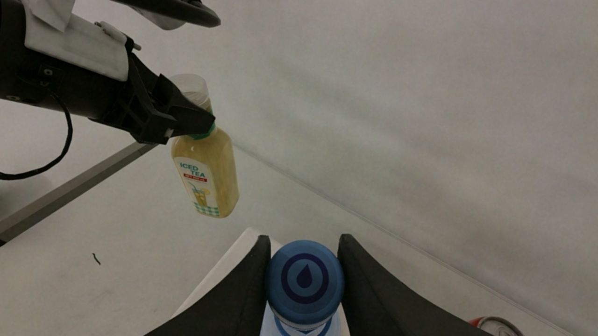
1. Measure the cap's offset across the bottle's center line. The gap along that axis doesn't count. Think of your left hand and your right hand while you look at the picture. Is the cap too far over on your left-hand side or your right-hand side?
It's too far over on the left-hand side.

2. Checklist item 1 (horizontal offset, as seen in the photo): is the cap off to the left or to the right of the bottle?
Left

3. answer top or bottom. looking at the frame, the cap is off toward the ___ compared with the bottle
top

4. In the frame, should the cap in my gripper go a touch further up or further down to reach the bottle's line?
down
